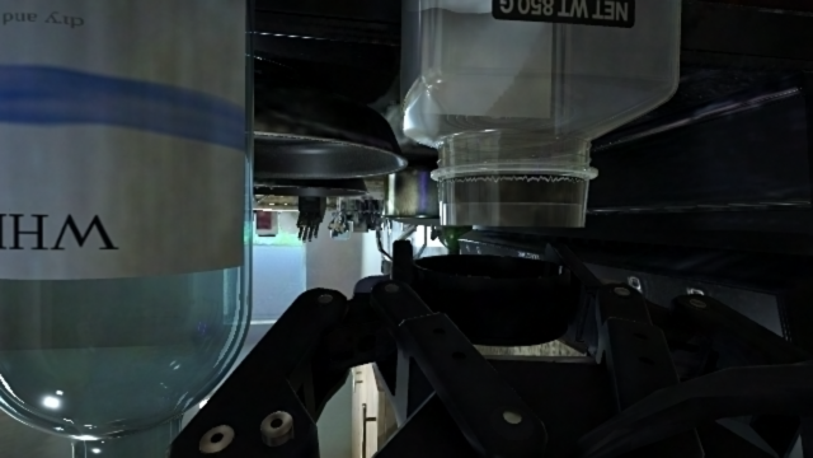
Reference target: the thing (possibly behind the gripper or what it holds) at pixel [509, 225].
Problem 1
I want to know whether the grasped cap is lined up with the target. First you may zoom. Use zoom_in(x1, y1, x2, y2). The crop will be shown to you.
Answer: zoom_in(270, 100, 620, 450)
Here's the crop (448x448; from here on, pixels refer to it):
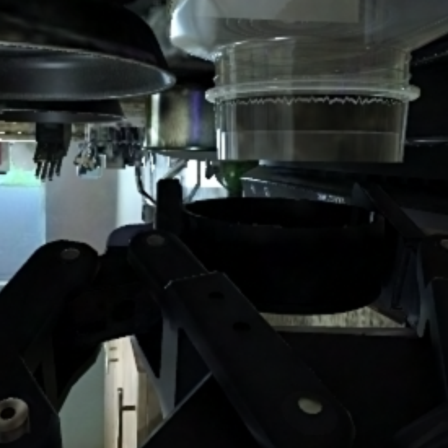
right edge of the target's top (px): (401, 161)
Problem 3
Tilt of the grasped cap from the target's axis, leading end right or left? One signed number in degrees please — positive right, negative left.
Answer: 1
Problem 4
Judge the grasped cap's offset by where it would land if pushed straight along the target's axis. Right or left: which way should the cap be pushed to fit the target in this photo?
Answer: It should be pushed to the right.
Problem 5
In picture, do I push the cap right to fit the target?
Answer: Yes
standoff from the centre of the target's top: 13.8 mm
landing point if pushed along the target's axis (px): (279, 159)
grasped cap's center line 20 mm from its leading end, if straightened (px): (277, 281)
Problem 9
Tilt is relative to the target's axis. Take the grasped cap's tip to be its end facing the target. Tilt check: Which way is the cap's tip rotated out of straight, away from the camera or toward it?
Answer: The tip is rotated 3° toward the camera.
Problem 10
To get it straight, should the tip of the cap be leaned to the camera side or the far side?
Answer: Lean it 3° to the far side.
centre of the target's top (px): (306, 160)
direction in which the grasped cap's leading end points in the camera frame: [0.02, -1.00, -0.07]
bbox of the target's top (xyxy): [217, 158, 402, 162]
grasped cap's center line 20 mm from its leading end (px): (276, 280)
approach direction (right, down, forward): [0.02, -1.00, -0.02]
